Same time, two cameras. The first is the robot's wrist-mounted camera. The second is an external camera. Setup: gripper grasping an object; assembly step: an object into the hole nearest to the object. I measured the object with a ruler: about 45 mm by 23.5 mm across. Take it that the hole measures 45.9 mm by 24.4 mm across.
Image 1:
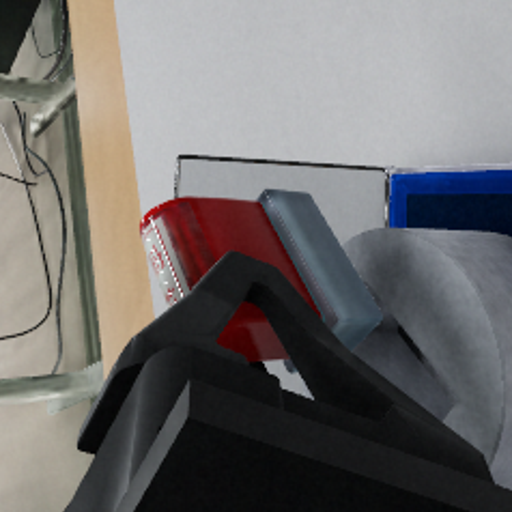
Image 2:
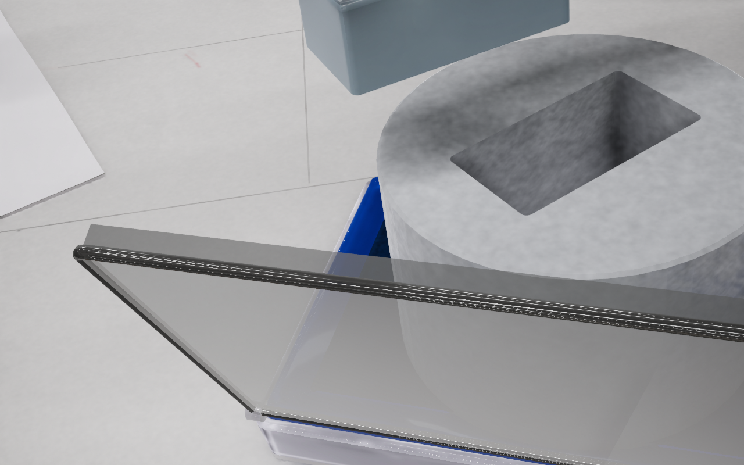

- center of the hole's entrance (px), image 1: (388, 365)
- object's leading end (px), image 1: (321, 276)
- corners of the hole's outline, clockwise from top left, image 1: (365, 279), (458, 399), (413, 460), (329, 335)
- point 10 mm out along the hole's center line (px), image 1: (365, 367)
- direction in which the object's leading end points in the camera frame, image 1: [0.73, 0.17, 0.66]
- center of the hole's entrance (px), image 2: (575, 138)
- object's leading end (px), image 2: (436, 34)
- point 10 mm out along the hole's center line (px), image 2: (575, 96)
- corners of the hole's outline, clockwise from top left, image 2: (447, 158), (618, 69), (704, 117), (525, 217)
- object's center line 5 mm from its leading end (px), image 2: (434, 10)
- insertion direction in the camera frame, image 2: [0.12, 0.75, 0.65]
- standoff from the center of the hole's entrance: 24.8 mm
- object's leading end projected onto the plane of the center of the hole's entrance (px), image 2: (447, 139)
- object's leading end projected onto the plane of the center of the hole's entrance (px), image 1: (379, 275)

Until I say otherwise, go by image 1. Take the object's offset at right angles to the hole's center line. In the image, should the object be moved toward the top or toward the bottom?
Bottom

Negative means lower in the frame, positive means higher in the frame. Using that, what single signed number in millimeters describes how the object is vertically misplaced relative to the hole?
+25.8 mm

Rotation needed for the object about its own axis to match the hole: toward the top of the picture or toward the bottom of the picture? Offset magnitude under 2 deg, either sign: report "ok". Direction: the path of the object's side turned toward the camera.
up

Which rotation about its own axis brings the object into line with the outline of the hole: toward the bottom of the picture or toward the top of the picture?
up

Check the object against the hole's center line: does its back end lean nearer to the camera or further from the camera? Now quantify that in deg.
nearer, 3 deg

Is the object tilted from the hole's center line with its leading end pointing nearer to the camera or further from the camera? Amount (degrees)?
further, 3 deg

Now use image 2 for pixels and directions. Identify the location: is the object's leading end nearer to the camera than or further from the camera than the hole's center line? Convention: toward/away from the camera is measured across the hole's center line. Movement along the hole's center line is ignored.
further

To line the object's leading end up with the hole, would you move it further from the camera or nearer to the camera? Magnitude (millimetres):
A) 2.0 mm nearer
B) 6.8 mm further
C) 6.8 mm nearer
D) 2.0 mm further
A
